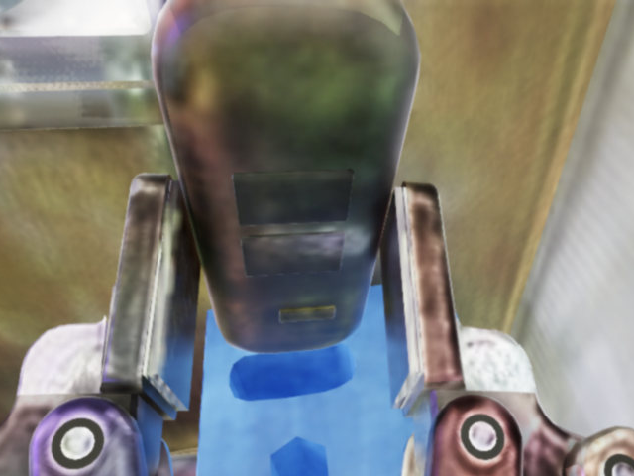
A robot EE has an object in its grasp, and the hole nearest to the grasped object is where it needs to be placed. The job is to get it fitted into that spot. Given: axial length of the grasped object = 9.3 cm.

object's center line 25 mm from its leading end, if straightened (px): (274, 272)
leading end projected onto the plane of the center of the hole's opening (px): (306, 394)
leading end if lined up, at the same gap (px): (276, 314)
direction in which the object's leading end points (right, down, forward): [-0.09, 0.54, 0.84]

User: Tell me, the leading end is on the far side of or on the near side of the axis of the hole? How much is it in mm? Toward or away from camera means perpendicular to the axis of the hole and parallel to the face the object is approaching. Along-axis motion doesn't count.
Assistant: 9.5 mm to the near side

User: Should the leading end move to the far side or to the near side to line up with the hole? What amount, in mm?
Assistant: 9.5 mm to the far side

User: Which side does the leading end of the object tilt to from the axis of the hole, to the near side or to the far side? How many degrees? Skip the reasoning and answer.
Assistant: 12.3 degrees to the far side

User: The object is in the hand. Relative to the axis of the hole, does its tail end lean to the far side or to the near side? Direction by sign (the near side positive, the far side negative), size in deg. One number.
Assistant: 12.3
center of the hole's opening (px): (292, 371)
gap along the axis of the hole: 28.9 mm

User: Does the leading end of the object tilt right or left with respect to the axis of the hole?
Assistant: left

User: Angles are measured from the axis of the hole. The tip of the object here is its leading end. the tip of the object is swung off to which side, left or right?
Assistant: left
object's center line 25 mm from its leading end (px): (290, 287)
